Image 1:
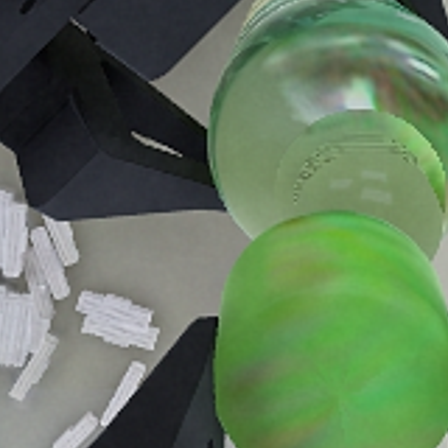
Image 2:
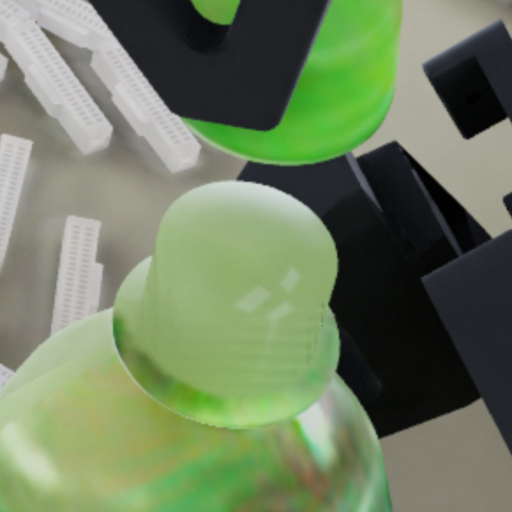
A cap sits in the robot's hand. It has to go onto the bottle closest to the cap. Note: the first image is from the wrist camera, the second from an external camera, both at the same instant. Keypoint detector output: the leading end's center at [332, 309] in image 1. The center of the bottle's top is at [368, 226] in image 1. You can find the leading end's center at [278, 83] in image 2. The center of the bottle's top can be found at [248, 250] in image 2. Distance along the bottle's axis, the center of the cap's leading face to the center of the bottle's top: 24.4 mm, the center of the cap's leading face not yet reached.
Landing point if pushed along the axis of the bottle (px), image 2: [242, 206]
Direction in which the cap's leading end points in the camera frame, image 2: [-0.08, 0.69, 0.72]
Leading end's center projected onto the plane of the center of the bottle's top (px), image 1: [326, 247]
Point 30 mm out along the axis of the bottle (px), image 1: [385, 300]

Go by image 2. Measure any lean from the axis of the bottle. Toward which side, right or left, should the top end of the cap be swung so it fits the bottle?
right

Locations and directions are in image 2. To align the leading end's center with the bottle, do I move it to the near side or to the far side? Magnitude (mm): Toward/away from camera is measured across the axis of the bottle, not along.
Near side, 7.2 mm

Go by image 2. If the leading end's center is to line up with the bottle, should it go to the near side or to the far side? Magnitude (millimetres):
Near side, 7.2 mm

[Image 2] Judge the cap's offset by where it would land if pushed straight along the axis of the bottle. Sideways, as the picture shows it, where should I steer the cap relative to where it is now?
Further right

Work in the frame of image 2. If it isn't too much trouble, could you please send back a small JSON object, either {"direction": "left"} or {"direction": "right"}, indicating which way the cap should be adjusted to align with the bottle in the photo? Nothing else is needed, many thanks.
{"direction": "right"}
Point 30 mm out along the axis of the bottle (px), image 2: [293, 98]
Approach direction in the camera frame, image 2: [-0.18, 0.65, 0.74]

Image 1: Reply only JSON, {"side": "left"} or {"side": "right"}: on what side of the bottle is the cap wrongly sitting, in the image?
{"side": "left"}

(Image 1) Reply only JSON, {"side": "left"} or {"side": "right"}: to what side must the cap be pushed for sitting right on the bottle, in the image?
{"side": "right"}

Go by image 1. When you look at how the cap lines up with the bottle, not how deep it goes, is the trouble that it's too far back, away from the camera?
Yes

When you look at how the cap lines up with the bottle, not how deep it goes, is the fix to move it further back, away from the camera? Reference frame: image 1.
No
